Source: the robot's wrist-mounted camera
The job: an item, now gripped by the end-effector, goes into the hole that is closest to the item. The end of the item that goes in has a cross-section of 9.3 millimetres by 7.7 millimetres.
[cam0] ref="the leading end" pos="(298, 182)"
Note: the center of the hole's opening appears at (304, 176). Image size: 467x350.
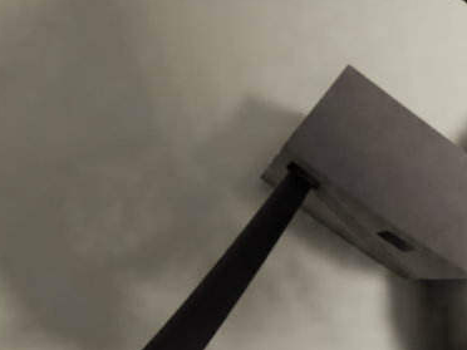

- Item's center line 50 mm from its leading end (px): (205, 308)
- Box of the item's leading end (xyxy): [282, 168, 314, 195]
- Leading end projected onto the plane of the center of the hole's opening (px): (304, 174)
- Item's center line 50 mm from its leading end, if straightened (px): (196, 307)
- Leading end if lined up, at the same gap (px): (298, 184)
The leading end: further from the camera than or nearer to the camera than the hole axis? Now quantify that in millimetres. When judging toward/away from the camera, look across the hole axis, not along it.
Nearer, 2 mm
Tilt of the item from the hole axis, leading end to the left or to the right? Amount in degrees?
Left, 2°
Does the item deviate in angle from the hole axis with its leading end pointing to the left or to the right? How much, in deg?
Left, 2°
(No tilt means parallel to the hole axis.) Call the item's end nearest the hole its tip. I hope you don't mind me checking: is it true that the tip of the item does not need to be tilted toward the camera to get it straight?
No
